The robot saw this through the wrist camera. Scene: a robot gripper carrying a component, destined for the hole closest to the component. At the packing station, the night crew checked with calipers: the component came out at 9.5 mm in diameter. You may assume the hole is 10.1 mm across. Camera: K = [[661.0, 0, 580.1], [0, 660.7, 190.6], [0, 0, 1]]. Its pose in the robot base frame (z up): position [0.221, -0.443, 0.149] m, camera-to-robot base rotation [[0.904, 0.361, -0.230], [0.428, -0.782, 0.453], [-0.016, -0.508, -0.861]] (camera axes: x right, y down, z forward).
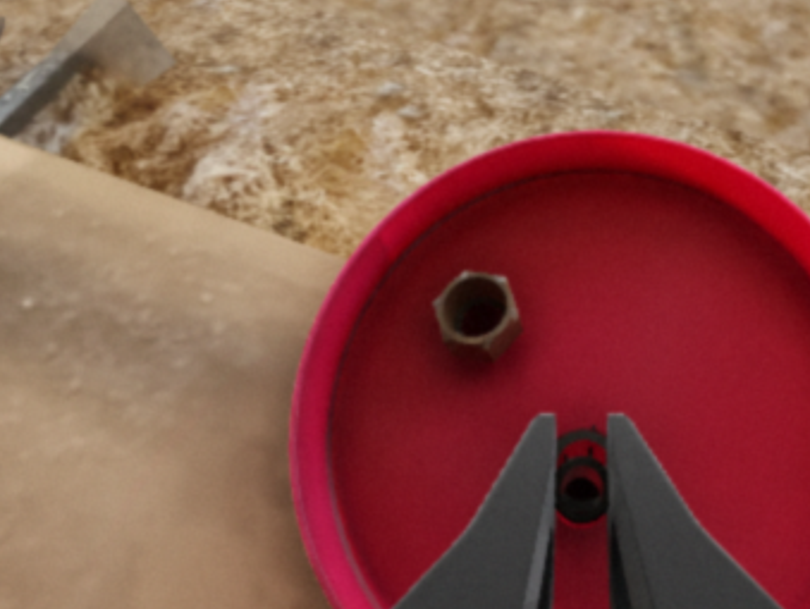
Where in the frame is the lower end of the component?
x=581, y=497
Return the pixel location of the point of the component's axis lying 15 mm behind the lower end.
x=582, y=488
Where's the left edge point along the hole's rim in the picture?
x=555, y=469
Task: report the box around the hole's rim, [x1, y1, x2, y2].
[555, 440, 612, 500]
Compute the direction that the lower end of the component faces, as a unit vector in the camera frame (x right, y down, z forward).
[-0.01, 0.50, 0.87]
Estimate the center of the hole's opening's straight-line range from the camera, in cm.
12.9 cm
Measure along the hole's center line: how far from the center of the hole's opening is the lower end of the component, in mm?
Hard to tell from nearly end-on: roughly 0 to 11 mm. A side view would help.
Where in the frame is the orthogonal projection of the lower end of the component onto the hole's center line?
x=583, y=467
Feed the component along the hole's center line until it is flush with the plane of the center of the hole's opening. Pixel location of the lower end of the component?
x=581, y=499
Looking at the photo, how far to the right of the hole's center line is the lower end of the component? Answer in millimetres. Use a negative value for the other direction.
0
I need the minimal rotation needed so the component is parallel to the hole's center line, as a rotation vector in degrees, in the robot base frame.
[0, -2, 0]
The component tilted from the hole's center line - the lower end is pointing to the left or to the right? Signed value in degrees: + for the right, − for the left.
-1
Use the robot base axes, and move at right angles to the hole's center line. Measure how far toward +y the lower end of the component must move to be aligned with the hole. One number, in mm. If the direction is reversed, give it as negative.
+5
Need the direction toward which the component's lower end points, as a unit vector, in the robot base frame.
[-0.03, 0.00, -1.00]
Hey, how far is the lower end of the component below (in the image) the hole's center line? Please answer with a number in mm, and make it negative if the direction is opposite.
+5
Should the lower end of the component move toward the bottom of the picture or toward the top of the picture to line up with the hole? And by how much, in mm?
up, 5 mm
